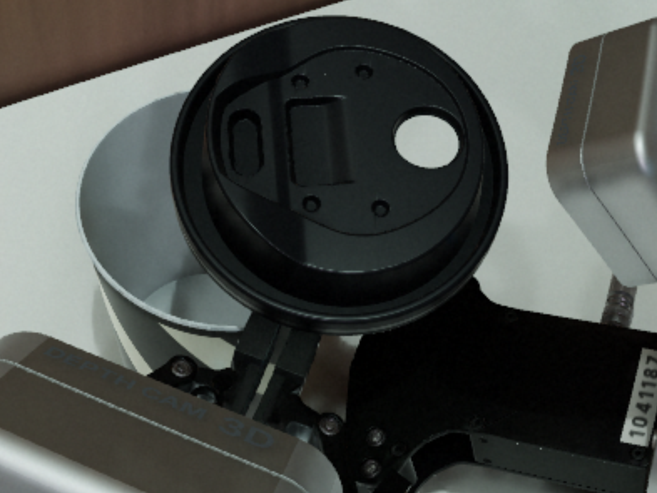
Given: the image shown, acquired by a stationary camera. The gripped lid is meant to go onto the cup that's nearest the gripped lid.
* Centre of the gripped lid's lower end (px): (338, 173)
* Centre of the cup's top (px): (226, 197)
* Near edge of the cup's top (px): (201, 328)
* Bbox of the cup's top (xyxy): [74, 85, 376, 329]
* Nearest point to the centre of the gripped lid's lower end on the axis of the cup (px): (231, 139)
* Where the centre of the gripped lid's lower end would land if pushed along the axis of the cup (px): (326, 230)
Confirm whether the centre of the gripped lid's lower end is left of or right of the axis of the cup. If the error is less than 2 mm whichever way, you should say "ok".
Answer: Right
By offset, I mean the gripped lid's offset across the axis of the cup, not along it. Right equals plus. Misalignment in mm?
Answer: 29.9 mm
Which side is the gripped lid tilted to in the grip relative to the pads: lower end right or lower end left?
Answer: Right
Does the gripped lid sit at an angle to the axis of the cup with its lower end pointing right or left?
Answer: Right
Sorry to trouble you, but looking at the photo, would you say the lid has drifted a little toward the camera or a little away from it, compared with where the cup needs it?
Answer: toward
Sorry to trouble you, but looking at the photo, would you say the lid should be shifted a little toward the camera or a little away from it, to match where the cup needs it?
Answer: away
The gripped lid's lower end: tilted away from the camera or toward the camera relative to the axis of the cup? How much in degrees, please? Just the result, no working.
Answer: Away, 13°
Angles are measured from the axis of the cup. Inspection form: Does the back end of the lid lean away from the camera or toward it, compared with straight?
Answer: The back end leans 13° toward the camera.
